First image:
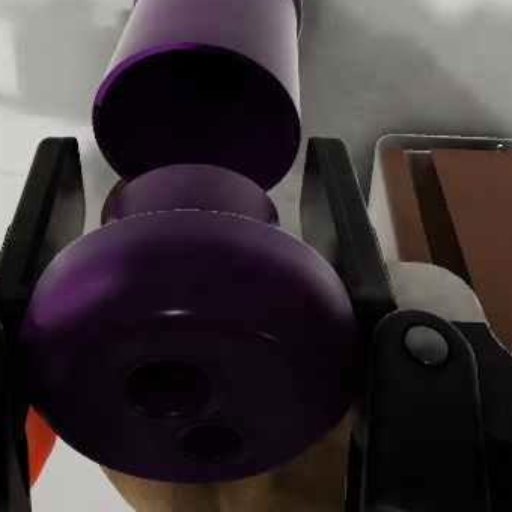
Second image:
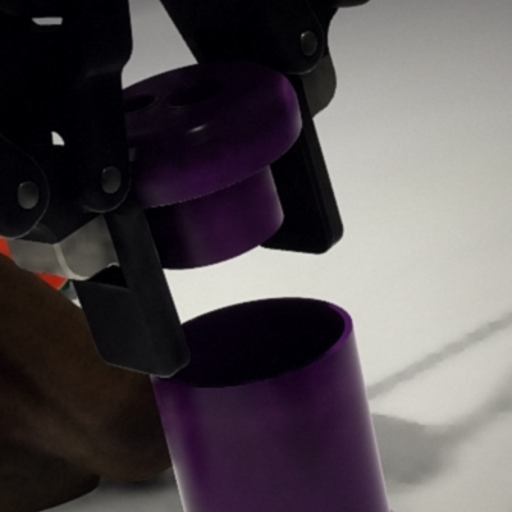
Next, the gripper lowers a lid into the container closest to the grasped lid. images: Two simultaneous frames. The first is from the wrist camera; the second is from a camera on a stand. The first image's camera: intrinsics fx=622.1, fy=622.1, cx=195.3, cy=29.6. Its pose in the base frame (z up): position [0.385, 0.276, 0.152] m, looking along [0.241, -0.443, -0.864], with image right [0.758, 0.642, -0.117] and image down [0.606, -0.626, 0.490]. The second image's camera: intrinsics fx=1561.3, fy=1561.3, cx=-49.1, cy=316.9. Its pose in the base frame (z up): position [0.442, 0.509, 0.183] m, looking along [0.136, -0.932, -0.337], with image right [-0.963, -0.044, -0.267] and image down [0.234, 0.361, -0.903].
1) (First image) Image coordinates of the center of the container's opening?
[194, 132]

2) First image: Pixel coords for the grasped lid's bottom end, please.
[193, 230]

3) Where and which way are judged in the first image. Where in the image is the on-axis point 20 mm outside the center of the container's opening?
[180, 204]

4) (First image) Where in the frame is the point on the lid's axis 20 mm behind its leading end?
[190, 339]

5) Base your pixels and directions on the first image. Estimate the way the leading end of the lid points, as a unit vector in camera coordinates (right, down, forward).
[0.02, -0.49, 0.87]

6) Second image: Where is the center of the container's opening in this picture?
[248, 340]

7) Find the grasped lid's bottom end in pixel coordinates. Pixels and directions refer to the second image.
[212, 233]

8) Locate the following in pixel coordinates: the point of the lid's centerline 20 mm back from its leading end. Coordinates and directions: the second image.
[184, 144]

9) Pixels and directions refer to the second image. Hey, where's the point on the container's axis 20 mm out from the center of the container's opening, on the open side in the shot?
[228, 251]

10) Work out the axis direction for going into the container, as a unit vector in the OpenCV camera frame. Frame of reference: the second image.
[0.27, 0.90, 0.34]

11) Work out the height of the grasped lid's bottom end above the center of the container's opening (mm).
25.0 mm

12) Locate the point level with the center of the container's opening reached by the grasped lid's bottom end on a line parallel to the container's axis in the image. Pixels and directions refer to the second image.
[237, 345]

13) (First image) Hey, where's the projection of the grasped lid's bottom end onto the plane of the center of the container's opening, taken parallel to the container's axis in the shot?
[208, 135]

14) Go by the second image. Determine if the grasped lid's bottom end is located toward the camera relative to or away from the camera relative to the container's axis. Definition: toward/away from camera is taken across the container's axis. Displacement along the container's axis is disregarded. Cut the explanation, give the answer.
Toward

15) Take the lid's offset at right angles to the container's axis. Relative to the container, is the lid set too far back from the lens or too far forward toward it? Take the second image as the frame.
Too far forward toward the lens, 1.6 mm.

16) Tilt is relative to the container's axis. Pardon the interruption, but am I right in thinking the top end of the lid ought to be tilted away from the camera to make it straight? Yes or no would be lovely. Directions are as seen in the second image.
Yes

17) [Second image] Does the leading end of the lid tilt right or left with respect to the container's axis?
Right

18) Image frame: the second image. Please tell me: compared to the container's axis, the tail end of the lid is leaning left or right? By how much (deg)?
Left, 4°

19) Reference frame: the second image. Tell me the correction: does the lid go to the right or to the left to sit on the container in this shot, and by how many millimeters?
To the right, 2.3 millimeters

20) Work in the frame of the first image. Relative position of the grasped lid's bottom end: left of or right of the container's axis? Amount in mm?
Right, 2.8 mm

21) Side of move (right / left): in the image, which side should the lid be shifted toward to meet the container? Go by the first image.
Left
